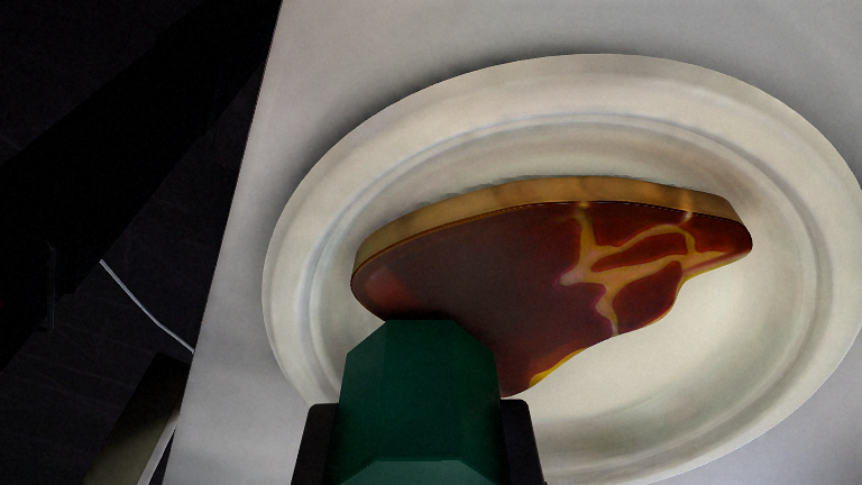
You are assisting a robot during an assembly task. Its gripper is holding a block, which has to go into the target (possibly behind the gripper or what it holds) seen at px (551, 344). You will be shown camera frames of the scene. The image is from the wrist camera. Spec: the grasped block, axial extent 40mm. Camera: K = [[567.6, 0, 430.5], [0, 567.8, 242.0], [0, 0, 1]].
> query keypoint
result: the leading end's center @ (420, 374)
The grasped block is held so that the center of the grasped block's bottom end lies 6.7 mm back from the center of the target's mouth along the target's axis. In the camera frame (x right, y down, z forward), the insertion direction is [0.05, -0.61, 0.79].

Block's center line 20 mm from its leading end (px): (420, 437)
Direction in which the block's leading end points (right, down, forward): [-0.01, -0.53, 0.85]
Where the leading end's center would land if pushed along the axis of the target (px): (422, 354)
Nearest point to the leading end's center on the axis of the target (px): (555, 364)
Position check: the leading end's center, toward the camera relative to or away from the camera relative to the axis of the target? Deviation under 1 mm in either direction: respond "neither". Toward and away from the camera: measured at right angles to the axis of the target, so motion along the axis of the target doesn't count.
Away
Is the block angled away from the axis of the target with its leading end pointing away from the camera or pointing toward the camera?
Away
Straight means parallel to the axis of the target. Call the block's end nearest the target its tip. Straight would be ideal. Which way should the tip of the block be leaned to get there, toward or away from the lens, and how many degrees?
Toward the lens, 6°
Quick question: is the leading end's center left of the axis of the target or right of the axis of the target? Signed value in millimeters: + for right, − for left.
-34.4
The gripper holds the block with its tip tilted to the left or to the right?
The tip is tilted to the left.
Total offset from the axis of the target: 34.6 mm
